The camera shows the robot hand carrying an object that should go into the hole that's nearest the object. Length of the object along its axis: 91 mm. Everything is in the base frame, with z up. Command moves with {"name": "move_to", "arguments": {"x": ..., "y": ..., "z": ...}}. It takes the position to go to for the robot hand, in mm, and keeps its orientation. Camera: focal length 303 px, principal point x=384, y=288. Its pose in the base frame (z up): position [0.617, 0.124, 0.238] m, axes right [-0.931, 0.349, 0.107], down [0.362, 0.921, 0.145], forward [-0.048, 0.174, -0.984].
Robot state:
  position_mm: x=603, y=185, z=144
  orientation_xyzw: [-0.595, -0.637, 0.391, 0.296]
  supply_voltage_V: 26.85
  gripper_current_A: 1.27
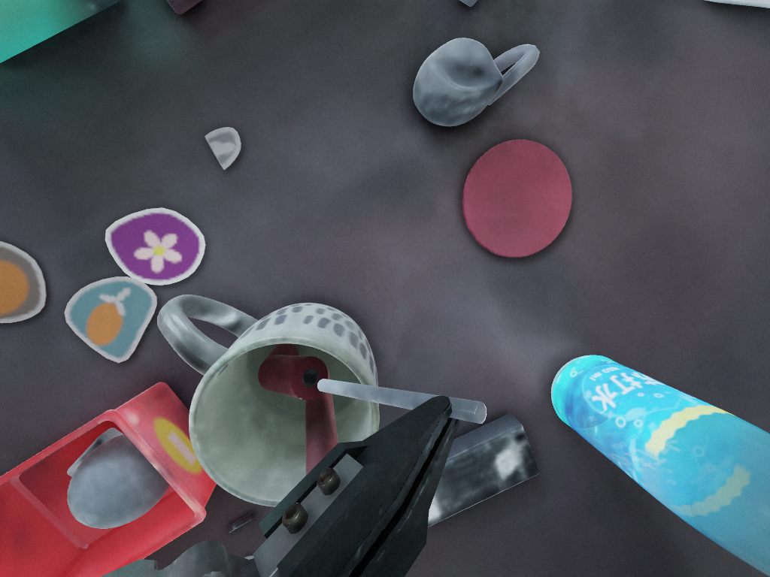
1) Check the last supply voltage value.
26.85 V
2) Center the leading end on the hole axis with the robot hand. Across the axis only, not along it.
{"name": "move_to", "arguments": {"x": 600, "y": 185, "z": 141}}
